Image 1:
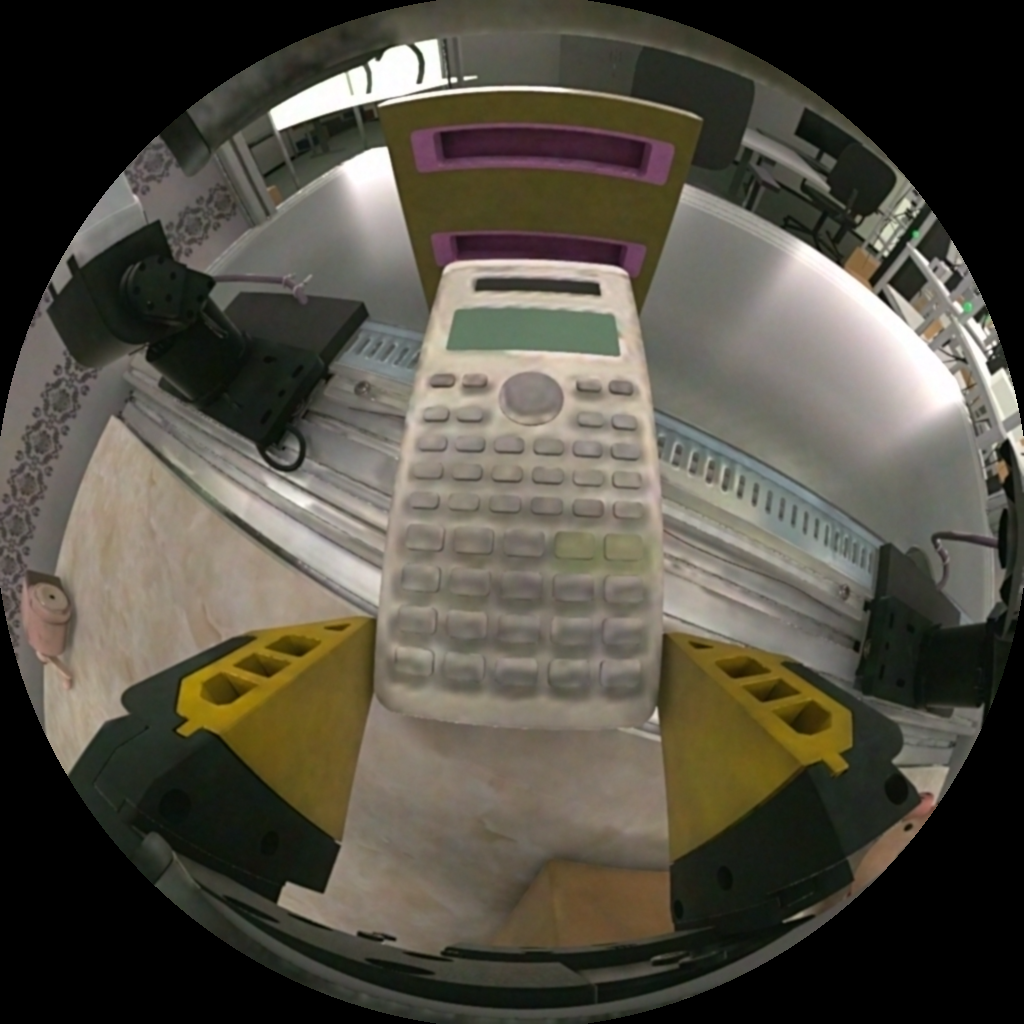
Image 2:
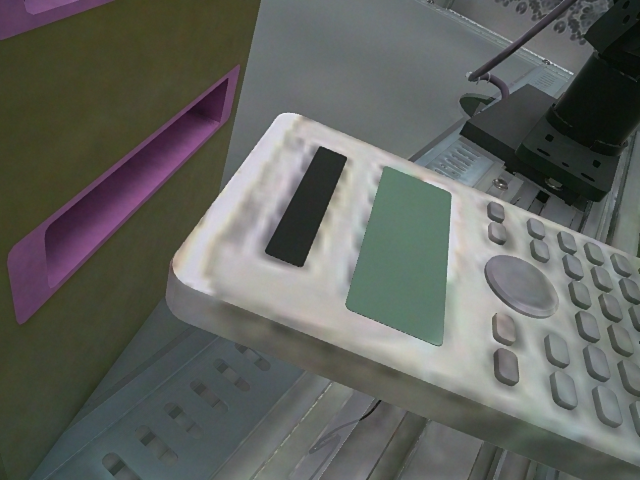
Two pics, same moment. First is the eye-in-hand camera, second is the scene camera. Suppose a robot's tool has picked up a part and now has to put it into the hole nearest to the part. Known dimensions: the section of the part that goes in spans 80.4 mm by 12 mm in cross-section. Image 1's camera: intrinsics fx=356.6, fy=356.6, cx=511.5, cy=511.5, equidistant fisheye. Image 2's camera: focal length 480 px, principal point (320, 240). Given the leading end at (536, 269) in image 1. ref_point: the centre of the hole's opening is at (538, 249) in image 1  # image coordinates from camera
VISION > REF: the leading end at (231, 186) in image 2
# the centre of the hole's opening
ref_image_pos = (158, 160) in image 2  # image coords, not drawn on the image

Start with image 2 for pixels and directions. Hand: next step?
It's lined up and straight, so push it straight in.
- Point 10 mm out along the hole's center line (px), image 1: (537, 260)
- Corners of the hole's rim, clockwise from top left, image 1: (448, 235), (628, 245), (621, 272), (453, 263)
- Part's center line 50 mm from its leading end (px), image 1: (533, 345)
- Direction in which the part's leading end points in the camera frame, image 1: [0.06, -0.96, 0.28]
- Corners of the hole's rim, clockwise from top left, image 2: (43, 229), (229, 76), (220, 123), (49, 291)
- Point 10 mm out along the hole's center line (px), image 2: (194, 175)
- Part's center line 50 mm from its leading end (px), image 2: (408, 260)
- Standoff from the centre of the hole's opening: 21 mm
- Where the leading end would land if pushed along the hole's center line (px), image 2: (158, 156)
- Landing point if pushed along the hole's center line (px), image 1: (537, 247)
